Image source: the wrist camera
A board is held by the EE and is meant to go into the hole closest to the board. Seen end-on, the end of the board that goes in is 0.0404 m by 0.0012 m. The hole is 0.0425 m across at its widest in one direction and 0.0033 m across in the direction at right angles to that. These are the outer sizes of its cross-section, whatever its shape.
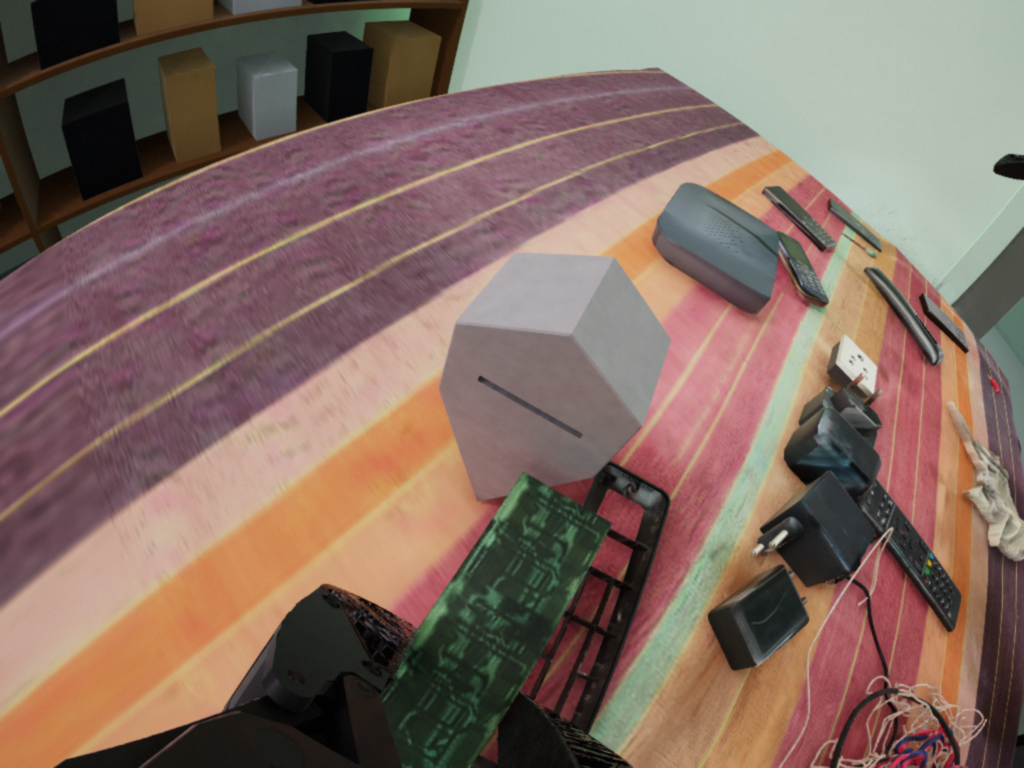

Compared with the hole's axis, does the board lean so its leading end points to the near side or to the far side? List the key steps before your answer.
Leading end at [567, 497]
50 mm back along its center line: [502, 607]
If it were straight, that would be at [513, 611]
The difference has a component of 2.1 px to the far side
At about 0.73 px/mm, that's 2.1 / 0.73 = 2.9 mm
Its tail end leans asin(2.9 / 50) = 3° that way, so its leading end points to the near side
Answer: near side

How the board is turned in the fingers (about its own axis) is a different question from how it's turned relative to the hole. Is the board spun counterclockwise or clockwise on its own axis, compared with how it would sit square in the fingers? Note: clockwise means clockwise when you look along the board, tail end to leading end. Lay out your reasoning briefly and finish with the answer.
Across its leading end, its midline runs from [523, 471] to [612, 523]
Square in the fingers, that would run from [525, 468] to [609, 525]
So it's rolled about 9° counterclockwise
Answer: counterclockwise

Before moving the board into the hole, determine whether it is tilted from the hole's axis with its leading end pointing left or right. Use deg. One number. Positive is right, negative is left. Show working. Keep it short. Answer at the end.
Leading end at [567, 497]
50 mm back along its center line: [502, 607]
If it were straight, that would be at [513, 611]
The difference has a component of 10.8 px left
At about 2.88 px/mm, that's 10.8 / 2.88 = 3.8 mm
Its tail end leans asin(3.8 / 50) = 4° that way, so its leading end points right
Answer: 4

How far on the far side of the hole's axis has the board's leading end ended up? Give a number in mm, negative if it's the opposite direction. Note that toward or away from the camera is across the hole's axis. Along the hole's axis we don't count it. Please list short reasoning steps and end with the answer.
Leading end at [567, 497], hole at [530, 407]
Gap along the axis ≈ 10.0 mm
Pushed straight in, it lands at [576, 477]
Its miss has a component of 42.3 px to the far side
Scale that way ≈ 1.49 px/mm
Offset = 42.3 / 1.49 = 28.4 mm
Answer: 28.4

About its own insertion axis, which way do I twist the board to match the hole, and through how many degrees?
Clockwise, through 6 degrees.

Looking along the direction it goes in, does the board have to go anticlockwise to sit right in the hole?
No

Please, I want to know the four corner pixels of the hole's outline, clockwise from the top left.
[479, 375], [584, 434], [580, 439], [477, 380]

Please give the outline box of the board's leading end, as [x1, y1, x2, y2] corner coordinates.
[522, 471, 612, 523]

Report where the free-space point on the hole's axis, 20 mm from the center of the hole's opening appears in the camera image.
[506, 449]

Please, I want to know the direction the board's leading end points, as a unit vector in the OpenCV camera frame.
[0.50, -0.67, 0.56]

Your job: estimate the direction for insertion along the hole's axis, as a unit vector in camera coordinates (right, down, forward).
[0.42, -0.67, 0.61]

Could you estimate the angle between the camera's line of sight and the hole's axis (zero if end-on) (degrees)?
54°
